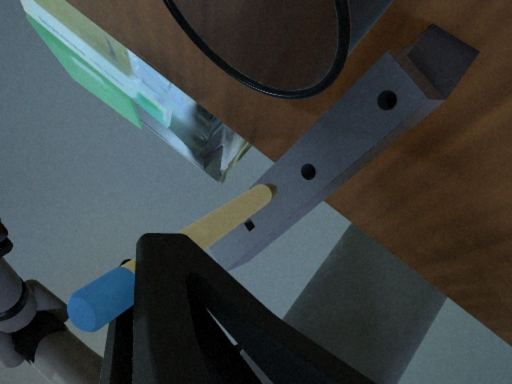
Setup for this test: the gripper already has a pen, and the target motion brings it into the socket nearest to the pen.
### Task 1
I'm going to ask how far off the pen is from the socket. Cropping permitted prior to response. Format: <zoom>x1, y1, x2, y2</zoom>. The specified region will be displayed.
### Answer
<zoom>190, 140, 330, 280</zoom>
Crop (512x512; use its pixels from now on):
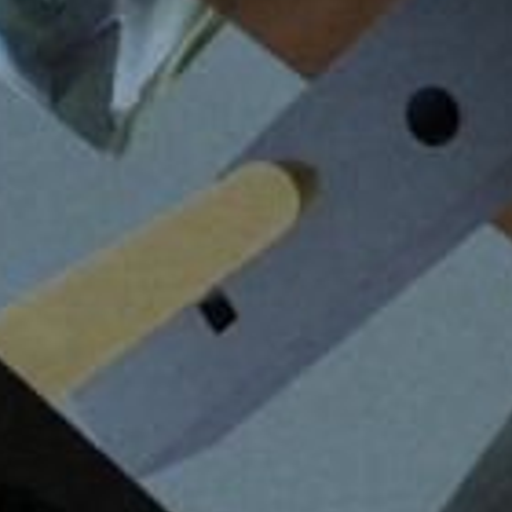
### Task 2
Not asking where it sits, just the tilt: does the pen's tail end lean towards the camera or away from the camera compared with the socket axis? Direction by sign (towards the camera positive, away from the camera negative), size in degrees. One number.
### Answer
+13
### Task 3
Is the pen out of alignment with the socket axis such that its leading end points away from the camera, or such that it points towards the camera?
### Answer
Away
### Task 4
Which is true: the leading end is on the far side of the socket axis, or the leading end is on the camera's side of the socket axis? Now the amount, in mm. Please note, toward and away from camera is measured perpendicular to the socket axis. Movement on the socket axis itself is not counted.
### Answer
Far side, 2 mm
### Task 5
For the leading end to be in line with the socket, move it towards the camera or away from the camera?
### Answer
Towards
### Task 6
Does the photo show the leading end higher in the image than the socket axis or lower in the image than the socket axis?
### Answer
Lower
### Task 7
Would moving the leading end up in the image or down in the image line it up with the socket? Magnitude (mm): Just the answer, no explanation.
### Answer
Up, 3 mm
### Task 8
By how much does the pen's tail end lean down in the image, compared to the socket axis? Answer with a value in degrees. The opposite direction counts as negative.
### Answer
+8
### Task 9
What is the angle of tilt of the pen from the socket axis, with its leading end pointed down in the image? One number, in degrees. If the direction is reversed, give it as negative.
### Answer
-8
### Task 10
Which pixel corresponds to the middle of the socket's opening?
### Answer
x=432, y=116
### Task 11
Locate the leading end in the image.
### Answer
x=313, y=171
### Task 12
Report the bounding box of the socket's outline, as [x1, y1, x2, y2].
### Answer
[405, 85, 459, 146]
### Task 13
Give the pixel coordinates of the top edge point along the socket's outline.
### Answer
x=425, y=85
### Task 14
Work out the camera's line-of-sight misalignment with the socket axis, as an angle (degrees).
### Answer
32°
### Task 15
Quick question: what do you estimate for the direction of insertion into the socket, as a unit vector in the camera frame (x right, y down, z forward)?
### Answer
[0.62, -0.16, 0.77]
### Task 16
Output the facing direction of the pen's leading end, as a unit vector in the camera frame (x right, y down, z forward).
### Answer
[0.40, -0.25, 0.88]
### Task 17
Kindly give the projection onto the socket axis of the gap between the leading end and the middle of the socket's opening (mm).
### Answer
28 mm
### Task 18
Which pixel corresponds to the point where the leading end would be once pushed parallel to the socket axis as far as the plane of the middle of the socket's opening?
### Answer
x=428, y=142
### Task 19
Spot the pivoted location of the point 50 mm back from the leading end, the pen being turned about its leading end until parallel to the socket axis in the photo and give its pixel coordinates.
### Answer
x=24, y=243
